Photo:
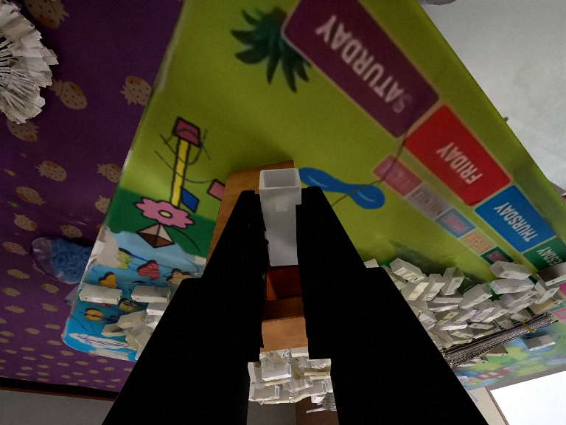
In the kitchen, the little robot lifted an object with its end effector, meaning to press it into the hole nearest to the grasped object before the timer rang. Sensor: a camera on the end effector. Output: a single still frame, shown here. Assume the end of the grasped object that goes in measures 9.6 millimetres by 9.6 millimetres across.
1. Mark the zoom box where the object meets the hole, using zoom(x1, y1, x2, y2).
zoom(220, 170, 440, 390)
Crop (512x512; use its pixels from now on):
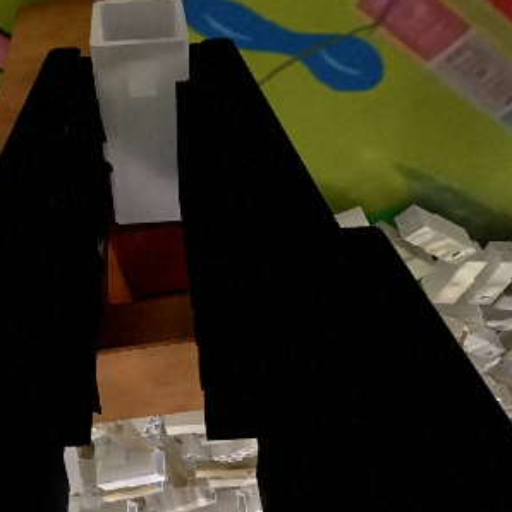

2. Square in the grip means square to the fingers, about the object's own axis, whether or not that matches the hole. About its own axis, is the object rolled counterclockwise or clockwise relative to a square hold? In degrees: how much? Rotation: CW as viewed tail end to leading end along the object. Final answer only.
0 deg

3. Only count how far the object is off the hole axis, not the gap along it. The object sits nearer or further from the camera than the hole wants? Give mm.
Further, 5.2 mm.

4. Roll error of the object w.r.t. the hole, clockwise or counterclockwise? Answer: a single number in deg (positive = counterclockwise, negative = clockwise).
0

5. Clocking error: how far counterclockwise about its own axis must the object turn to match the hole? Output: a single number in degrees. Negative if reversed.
0

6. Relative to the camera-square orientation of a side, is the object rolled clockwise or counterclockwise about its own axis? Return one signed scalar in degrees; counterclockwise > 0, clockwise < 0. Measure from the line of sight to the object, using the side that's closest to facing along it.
0

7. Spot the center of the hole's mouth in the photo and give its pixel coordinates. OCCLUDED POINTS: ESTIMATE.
(146, 262)

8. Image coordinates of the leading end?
(149, 196)

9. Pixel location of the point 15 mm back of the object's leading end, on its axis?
(143, 104)

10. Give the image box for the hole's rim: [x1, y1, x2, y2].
[108, 224, 189, 304]

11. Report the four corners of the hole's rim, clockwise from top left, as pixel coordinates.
(108, 236), (181, 224), (189, 292), (108, 304)

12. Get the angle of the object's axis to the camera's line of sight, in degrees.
44 deg

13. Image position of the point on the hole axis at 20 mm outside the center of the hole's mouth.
(110, 157)

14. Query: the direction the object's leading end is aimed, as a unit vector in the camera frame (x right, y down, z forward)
[0.05, 0.80, 0.60]

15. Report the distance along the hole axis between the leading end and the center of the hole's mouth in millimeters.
6.1 mm

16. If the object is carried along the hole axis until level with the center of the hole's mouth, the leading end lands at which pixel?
(158, 224)

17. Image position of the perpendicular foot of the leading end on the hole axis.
(137, 234)

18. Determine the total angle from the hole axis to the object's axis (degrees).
9 deg
